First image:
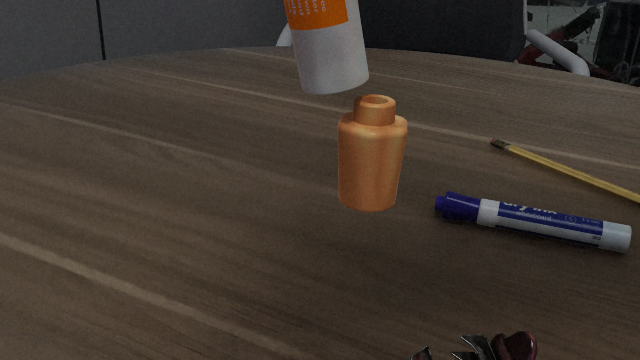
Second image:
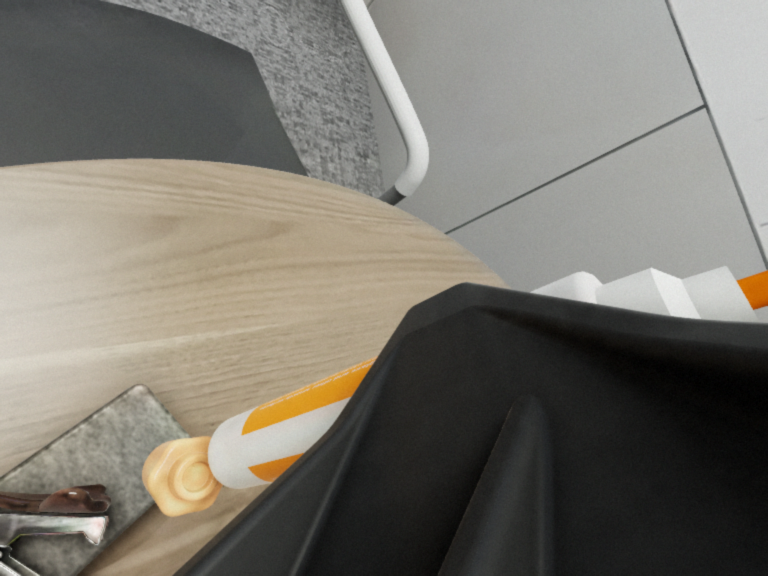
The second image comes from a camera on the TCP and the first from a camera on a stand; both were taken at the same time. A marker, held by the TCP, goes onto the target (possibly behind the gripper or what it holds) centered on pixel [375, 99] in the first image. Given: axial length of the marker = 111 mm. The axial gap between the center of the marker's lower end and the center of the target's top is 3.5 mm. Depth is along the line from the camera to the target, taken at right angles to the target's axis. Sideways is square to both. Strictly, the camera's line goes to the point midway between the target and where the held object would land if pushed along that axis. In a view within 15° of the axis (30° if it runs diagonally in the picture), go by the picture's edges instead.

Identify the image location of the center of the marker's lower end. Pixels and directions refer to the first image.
(335, 82)

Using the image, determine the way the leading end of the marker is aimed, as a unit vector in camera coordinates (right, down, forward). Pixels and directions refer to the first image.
[0.18, 0.88, 0.44]

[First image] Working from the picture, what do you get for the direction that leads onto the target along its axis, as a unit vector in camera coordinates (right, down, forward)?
[-0.04, 0.91, 0.42]

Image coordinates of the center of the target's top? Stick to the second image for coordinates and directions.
(198, 477)

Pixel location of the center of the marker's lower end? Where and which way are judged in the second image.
(241, 450)

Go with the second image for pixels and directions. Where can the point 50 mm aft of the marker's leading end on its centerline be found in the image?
(377, 409)

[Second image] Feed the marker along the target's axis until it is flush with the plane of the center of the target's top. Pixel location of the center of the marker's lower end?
(236, 450)

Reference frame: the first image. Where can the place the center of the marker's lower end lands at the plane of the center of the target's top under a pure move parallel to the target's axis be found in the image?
(334, 95)

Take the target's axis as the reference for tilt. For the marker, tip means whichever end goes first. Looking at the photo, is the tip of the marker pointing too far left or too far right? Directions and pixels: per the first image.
It's pointing too far right.

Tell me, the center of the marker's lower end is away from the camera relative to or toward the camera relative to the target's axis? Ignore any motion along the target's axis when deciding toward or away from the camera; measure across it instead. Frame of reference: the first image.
Away

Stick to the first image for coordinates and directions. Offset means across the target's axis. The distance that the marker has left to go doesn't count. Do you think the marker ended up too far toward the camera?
No

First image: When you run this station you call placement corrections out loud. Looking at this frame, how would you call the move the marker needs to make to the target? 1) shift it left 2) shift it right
2

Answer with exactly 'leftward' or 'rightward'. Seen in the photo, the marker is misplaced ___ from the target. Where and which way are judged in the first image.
leftward

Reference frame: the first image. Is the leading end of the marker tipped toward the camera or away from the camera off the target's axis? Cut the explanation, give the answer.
Away

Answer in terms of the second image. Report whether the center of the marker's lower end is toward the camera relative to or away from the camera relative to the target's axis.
Away
